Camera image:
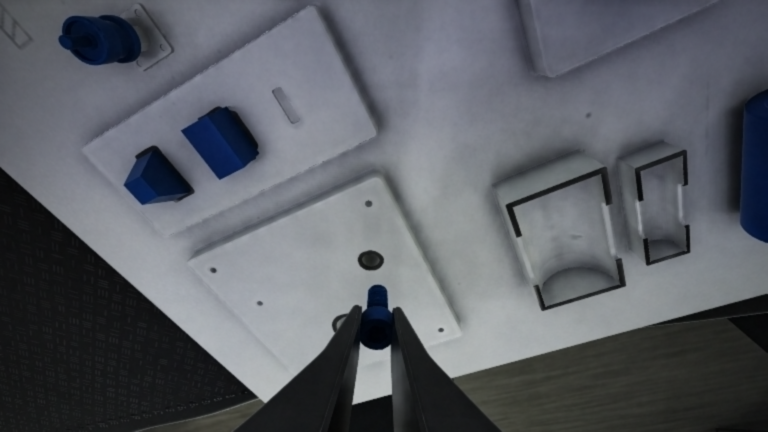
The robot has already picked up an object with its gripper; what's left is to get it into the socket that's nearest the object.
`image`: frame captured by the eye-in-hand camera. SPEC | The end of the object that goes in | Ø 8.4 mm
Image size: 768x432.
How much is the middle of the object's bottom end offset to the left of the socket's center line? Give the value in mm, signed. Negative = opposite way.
-4

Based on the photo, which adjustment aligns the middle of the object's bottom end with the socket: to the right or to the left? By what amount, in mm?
Left, 4 mm

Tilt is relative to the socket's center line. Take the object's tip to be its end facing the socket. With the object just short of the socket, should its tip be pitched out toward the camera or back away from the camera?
Out toward the camera

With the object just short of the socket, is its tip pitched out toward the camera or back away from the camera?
Back away from the camera

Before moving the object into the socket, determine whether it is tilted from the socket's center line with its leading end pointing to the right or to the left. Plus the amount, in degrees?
0°

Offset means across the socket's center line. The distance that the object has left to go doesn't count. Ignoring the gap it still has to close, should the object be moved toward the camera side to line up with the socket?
No

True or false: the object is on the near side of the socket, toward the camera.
True

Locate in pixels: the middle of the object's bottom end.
[377, 292]

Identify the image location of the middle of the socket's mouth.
[370, 260]

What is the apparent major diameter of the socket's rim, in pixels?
18 px

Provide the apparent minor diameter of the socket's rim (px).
14 px

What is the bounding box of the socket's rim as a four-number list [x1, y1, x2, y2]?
[361, 253, 379, 267]

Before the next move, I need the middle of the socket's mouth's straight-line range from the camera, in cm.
16.4 cm

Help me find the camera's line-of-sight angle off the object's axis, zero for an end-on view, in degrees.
30°

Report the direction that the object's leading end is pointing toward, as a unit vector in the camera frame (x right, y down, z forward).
[0.00, -0.29, 0.96]

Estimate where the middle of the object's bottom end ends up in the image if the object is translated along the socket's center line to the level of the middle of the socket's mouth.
[379, 256]

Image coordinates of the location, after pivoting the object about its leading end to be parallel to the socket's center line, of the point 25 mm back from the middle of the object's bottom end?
[375, 341]
